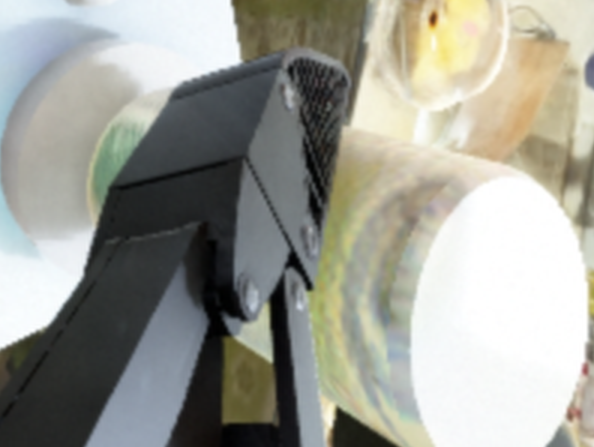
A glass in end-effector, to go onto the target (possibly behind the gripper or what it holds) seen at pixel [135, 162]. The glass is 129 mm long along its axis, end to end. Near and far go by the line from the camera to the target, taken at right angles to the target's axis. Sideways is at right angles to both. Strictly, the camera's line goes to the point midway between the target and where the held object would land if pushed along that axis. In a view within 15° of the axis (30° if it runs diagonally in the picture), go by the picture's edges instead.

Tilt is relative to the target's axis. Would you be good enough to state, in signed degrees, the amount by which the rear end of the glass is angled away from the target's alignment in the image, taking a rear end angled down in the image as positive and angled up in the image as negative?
-2.4°

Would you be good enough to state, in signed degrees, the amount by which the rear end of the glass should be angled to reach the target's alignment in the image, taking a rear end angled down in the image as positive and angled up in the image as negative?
+2.4°

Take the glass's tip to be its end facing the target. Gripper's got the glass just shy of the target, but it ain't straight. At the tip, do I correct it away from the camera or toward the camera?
Toward
